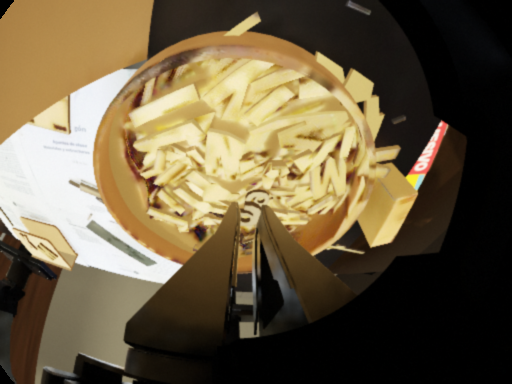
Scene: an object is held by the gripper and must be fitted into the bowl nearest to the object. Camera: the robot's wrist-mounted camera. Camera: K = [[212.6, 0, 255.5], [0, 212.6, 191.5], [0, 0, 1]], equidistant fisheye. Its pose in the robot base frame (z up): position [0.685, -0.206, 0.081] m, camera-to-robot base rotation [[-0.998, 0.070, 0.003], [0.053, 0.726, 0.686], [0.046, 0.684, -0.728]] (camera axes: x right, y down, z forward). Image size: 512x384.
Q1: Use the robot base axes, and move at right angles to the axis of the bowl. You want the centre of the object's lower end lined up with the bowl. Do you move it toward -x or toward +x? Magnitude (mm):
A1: 8.2 mm +x
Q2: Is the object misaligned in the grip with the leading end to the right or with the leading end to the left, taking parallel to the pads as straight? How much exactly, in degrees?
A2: Hard to tell from this view: somewhere between 34° left and 8° right. I'd look again from closer, or from another side.
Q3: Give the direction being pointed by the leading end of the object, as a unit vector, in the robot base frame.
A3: [-0.02, 0.00, -1.00]
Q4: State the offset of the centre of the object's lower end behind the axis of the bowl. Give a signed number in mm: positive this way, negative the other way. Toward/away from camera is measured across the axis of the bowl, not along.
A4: 0.5
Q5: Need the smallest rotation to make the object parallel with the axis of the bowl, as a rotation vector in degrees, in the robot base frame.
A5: [0, -1, 0]
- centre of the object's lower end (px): x=248, y=212
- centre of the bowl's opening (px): x=232, y=210
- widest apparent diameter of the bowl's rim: 270 px
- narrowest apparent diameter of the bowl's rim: 212 px
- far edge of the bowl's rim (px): x=234, y=271
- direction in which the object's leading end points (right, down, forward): [-0.02, -0.69, 0.72]
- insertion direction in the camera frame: [-0.05, -0.68, 0.73]
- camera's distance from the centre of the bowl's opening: 11.0 cm
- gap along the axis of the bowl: 1.0 mm
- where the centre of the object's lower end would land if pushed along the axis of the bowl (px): x=248, y=211
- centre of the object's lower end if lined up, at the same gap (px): x=232, y=211
